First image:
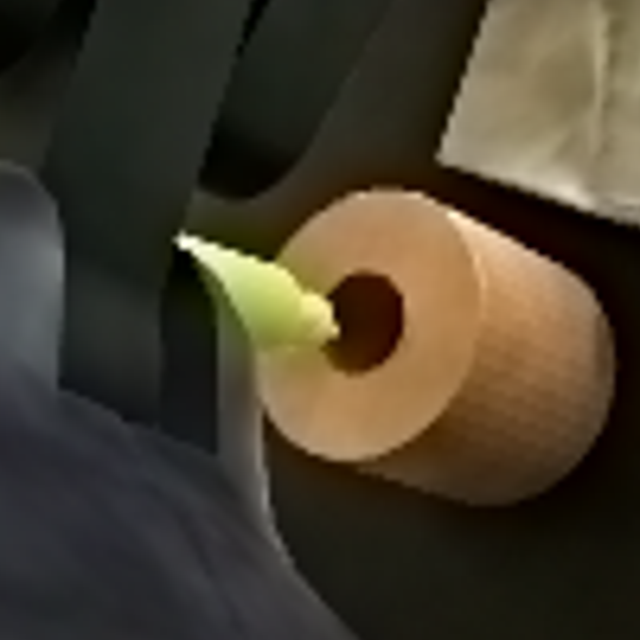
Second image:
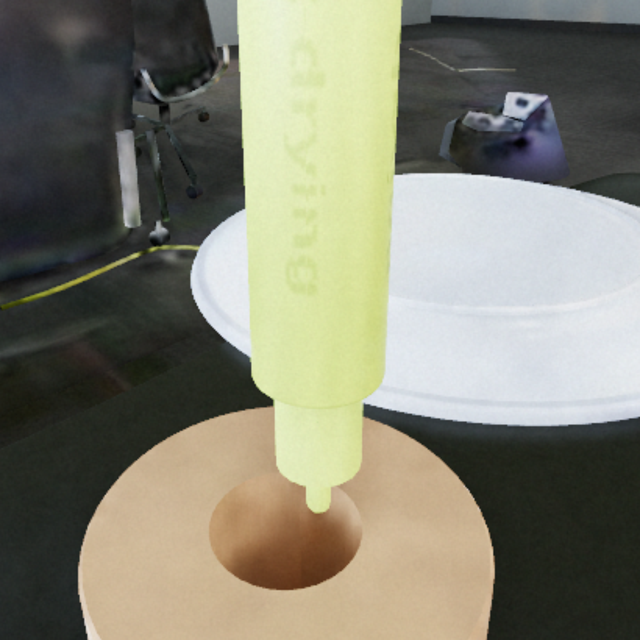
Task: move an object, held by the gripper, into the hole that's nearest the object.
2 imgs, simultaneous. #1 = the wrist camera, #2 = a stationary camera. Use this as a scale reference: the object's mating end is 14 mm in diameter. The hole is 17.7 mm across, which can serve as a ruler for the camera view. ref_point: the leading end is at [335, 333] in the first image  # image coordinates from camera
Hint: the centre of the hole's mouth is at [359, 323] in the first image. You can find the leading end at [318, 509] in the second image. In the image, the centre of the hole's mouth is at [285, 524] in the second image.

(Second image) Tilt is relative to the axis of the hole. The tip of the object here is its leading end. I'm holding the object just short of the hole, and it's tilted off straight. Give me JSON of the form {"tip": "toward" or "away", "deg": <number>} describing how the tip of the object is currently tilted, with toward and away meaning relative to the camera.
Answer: {"tip": "toward", "deg": 2}
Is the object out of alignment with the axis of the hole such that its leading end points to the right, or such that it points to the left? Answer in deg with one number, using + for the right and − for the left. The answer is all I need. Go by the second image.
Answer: 0
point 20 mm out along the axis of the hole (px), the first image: [283, 292]
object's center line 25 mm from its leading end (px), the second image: [318, 314]
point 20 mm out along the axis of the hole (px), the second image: [280, 378]
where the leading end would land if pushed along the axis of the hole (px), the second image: [318, 520]
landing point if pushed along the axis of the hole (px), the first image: [341, 335]
